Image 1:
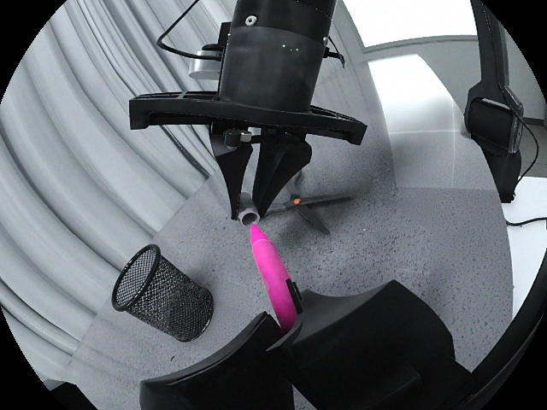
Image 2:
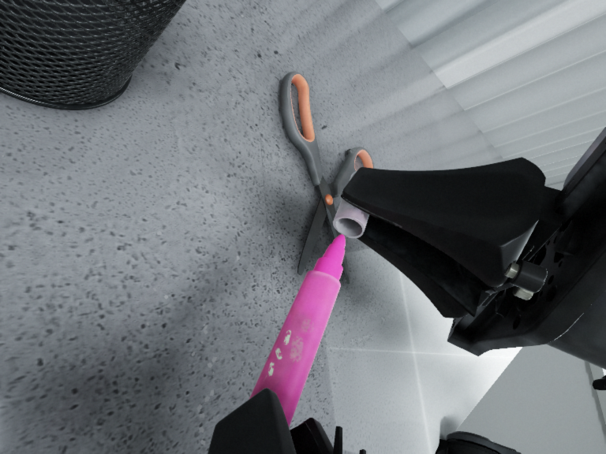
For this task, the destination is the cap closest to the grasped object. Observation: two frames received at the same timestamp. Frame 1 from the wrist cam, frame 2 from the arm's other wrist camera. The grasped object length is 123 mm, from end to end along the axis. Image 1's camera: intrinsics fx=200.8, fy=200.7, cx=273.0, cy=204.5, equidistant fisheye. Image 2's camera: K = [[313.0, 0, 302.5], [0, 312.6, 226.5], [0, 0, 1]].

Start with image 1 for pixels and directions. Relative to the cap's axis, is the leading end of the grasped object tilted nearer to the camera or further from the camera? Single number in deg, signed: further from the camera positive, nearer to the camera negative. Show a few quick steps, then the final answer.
If it were straight, the grasped object would be seen about 38° from end-on
It's seen about 40° from end-on
Its back end leans 40 - 38 = 2° further from the camera, so its leading end points nearer to the camera
Answer: -2
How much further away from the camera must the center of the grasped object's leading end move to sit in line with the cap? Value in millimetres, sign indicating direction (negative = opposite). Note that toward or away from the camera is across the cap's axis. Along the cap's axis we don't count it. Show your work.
Image 1: leading end at x=252, y=224, cap at x=250, y=219
Image 2: leading end at x=342, y=235, cap at x=348, y=227
Let g be the gap along the axis, d the offset away from image 1's camera, and s the offset to the right in image 1
s ≈ 0.6 mm
In image 1 it looks 4.2 mm out along the axis: 0.59 g + 0.81 d = 4.2
In image 2 it looks -1.6 mm across the axis (right is positive): -0.85 d + 0.53 s = -1.6
Solving: g = 4.0 mm, d = 2.3 mm
Answer: -2.3
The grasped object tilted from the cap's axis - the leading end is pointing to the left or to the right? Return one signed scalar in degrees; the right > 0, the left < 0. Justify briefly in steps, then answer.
Leading end at x=252, y=224
50 mm back along its center line: x=274, y=276
If it were straight, that would be at x=273, y=274
The difference has a component of 0.3 px to the right
At about 1.77 px/mm, that's 0.3 / 1.77 = 0.2 mm
Its back end leans asin(0.2 / 50) = 0° that way
Answer: 0
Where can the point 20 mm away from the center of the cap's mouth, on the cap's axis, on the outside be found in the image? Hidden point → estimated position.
x=256, y=235
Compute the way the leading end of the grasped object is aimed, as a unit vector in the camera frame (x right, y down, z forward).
[-0.32, -0.52, 0.79]
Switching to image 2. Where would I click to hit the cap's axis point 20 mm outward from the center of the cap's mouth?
x=336, y=262
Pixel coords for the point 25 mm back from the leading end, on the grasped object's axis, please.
x=323, y=280
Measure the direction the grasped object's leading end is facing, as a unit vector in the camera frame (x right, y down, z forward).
[0.38, -0.74, 0.55]
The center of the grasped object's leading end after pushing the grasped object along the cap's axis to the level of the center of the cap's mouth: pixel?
x=344, y=228
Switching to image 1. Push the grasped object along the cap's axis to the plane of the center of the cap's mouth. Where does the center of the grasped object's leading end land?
x=251, y=221
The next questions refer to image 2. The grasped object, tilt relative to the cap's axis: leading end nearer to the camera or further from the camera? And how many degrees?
nearer, 1 degree
